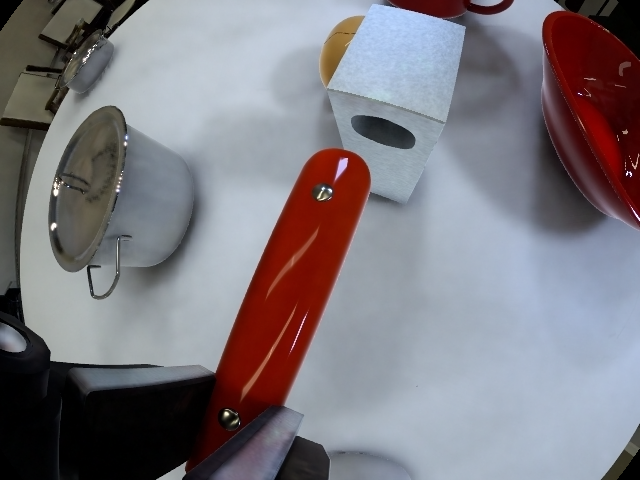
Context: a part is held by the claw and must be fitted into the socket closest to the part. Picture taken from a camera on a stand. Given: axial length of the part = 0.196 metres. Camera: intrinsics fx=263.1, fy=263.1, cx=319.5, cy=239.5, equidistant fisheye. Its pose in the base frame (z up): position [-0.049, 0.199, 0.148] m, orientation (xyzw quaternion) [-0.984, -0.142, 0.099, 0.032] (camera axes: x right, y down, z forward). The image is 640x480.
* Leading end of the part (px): x=346, y=157
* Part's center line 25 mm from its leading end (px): x=312, y=238
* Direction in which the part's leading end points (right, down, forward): [0.35, -0.87, 0.34]
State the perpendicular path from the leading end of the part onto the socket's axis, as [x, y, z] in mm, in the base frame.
[6.3, -0.6, -4.3]
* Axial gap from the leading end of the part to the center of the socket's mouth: 12.8 mm
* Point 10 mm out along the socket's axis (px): x=371, y=161
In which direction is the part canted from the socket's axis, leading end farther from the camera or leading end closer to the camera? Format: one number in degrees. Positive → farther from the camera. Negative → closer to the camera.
+19.2
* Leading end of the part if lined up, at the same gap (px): x=368, y=170
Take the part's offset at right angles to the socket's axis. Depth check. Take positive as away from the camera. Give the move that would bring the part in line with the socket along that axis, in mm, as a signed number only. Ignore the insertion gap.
+3.1
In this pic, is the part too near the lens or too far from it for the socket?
Too near
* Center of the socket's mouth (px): x=382, y=132
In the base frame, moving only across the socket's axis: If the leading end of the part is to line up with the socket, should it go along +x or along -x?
+x
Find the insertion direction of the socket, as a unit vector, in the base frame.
[0.10, 1.00, 0.00]
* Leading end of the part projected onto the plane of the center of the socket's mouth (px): x=361, y=119
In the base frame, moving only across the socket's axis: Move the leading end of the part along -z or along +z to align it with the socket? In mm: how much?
4.3 mm -z
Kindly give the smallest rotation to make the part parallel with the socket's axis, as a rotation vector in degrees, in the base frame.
[19, -2, -4]
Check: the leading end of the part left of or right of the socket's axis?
Left
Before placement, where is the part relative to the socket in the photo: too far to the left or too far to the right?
It's too far to the left.
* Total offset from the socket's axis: 7.7 mm
